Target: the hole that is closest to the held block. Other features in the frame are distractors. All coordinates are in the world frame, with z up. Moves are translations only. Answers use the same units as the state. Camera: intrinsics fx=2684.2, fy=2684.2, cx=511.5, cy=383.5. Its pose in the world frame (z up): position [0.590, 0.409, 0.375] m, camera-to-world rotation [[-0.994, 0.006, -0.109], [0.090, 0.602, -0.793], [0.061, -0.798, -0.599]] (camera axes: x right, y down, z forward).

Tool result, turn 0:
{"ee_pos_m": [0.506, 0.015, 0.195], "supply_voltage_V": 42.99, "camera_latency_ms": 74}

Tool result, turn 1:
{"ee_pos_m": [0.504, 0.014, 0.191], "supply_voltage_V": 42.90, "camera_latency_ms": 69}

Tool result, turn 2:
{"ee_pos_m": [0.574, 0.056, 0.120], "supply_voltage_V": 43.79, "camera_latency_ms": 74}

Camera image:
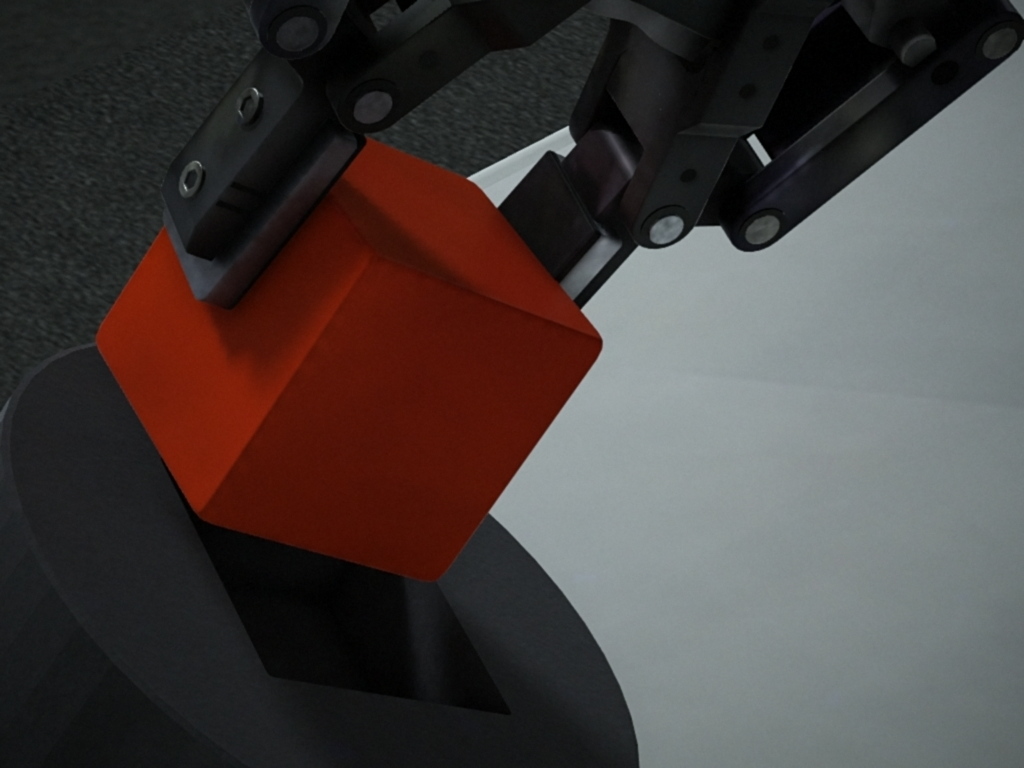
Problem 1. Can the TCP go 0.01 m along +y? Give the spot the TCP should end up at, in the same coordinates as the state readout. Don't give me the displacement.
[0.574, 0.066, 0.120]
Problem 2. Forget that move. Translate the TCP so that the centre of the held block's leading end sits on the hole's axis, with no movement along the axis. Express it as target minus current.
[-0.019, 0.005, -0.011]
